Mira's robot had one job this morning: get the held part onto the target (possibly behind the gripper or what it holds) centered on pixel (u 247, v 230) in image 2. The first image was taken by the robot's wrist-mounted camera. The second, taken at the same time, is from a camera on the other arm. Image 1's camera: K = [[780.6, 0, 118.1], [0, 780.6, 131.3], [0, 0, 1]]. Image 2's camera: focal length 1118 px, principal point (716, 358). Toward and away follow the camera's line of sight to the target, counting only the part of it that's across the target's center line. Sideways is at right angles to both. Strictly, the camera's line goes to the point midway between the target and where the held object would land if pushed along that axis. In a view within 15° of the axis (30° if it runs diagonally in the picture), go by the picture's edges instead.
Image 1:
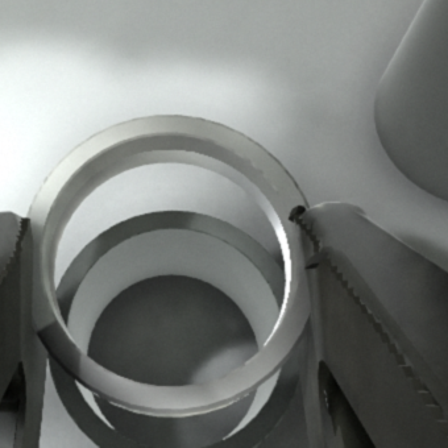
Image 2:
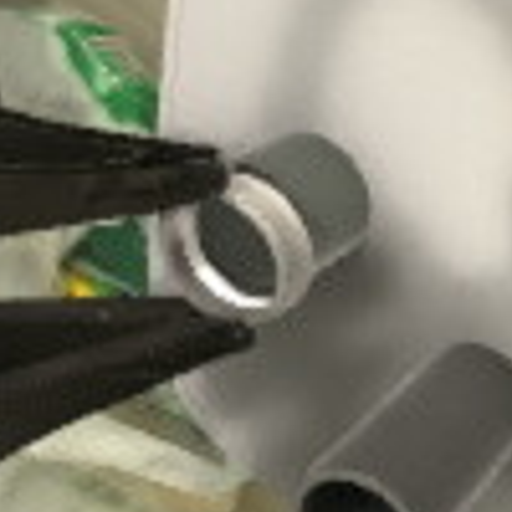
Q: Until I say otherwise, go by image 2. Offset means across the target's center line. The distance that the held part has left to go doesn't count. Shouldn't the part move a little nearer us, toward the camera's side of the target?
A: No
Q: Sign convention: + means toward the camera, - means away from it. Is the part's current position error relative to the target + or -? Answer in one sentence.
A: The error is +.
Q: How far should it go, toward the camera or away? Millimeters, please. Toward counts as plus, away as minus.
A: -4.4 mm
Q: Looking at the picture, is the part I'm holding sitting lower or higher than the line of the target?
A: lower
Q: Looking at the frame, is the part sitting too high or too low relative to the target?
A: Too low
